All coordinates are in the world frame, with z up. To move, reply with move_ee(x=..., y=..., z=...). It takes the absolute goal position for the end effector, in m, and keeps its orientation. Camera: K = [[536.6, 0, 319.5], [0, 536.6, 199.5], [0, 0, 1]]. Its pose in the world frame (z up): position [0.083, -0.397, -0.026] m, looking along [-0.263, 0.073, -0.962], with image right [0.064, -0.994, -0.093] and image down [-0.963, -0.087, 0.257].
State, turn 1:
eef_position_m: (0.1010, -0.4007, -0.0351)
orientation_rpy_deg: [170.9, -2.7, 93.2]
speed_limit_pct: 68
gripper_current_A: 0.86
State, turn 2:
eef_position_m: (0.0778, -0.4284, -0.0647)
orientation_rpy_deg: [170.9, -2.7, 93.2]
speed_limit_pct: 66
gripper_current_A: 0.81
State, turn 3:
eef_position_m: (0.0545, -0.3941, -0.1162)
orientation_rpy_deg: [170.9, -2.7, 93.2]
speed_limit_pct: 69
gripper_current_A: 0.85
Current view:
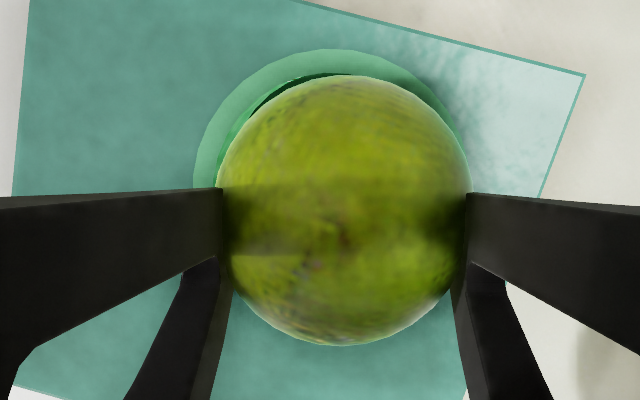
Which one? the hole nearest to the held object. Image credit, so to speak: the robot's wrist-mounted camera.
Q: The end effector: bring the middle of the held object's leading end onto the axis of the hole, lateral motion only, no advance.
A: move_ee(x=0.0541, y=-0.3909, z=-0.1162)
